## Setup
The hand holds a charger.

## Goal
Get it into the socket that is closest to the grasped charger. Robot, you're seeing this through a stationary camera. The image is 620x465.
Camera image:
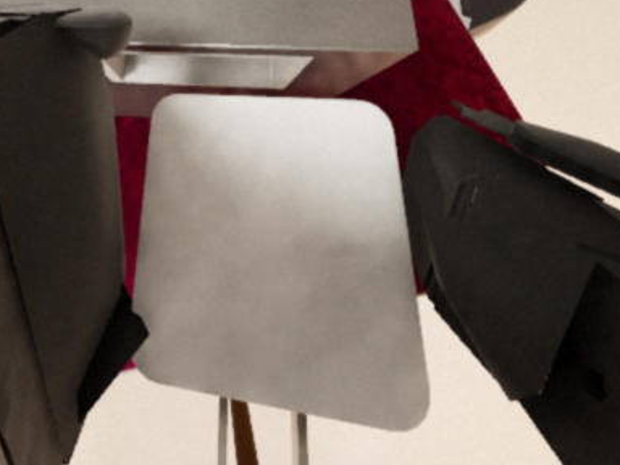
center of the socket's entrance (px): [193, 71]
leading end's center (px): [258, 108]
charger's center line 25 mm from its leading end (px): [259, 229]
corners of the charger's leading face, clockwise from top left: [161, 92], [379, 99], [337, 121], [177, 113]
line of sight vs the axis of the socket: 72°
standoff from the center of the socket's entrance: 10.5 mm
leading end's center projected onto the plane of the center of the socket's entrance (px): [258, 64]
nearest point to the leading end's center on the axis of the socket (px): [191, 110]

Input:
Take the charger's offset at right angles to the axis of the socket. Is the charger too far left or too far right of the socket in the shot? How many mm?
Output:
Right, 15.9 mm

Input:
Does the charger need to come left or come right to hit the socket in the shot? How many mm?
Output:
Left, 15.9 mm

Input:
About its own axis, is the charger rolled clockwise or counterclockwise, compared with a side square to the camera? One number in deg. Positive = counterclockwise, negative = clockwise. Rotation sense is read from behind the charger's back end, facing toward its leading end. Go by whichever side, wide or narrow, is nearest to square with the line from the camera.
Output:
-6

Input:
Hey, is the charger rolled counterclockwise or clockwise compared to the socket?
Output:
counterclockwise

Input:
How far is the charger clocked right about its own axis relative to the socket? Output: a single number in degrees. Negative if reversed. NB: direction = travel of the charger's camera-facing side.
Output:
-3

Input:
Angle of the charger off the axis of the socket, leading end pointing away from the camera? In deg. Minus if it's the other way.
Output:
1

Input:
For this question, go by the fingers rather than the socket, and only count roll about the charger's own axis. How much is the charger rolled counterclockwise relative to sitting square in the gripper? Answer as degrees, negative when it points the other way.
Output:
3

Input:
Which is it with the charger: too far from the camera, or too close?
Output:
Too close to the camera, 7.0 mm.
